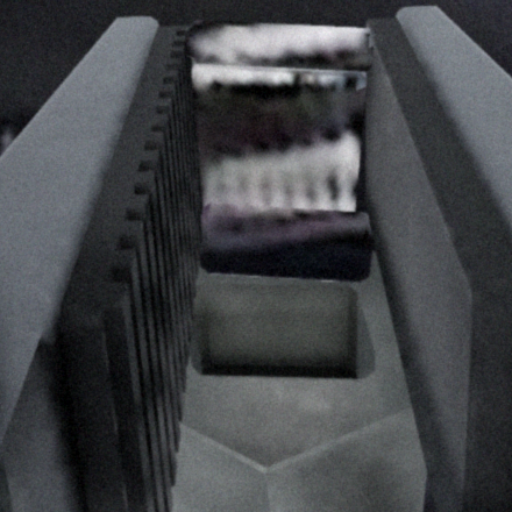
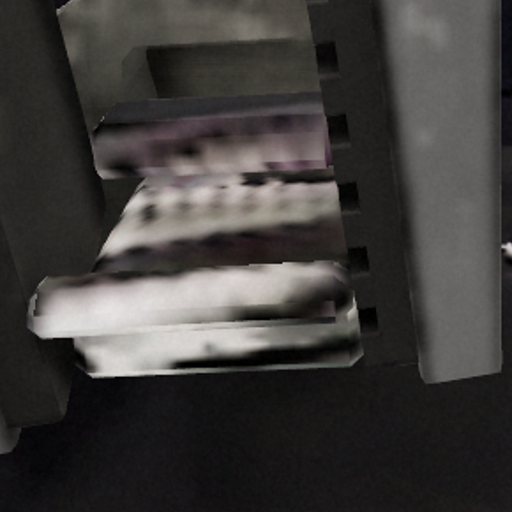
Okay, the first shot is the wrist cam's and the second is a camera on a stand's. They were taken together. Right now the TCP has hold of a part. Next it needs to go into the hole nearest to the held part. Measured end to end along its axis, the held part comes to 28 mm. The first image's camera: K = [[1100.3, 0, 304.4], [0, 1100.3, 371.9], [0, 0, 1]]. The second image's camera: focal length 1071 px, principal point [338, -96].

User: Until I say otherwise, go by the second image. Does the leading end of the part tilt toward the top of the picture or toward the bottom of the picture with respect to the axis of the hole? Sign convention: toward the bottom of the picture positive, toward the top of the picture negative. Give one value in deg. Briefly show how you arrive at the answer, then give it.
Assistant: Leading end at [238, 162]
20 mm back along its center line: [201, 274]
If it were straight, that would be at [220, 259]
The difference has a component of 14.3 px toward the bottom of the picture
At about 16.13 px/mm, that's 14.3 / 16.13 = 0.9 mm
Its tail end leans asin(0.9 / 20) = 3° that way, so its leading end points toward the top of the picture
Final answer: -3
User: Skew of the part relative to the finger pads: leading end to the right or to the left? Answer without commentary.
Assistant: right
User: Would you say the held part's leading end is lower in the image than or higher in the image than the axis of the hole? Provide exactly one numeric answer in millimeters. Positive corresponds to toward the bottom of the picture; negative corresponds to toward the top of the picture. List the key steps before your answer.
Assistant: Leading end at [238, 162], hole at [252, 122]
Gap along the axis ≈ 12.3 mm
Pushed straight in, it lands at [245, 122]
Its miss has a component of 0.4 px toward the top of the picture
Scale that way ≈ 10.86 px/mm
Offset = 0.4 / 10.86 = 0.0 mm
Final answer: 0.0
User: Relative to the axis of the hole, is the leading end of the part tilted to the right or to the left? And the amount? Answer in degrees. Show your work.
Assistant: Leading end at [238, 162]
20 mm back along its center line: [201, 274]
If it were straight, that would be at [220, 259]
The difference has a component of 18.9 px to the left
At about 16.59 px/mm, that's 18.9 / 16.59 = 1.1 mm
Its tail end leans asin(1.1 / 20) = 3° that way, so its leading end points to the right
Final answer: right, 3°
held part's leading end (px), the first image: [280, 253]
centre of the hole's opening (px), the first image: [279, 329]
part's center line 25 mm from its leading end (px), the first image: [286, 50]
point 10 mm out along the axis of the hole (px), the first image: [276, 267]
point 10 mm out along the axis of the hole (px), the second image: [247, 154]
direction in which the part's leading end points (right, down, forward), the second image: [0.02, -0.10, 0.99]
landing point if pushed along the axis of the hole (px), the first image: [284, 329]
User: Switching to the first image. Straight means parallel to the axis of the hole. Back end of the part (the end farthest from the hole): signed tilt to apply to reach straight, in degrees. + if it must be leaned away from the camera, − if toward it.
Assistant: -2°
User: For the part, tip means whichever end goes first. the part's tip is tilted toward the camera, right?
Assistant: yes
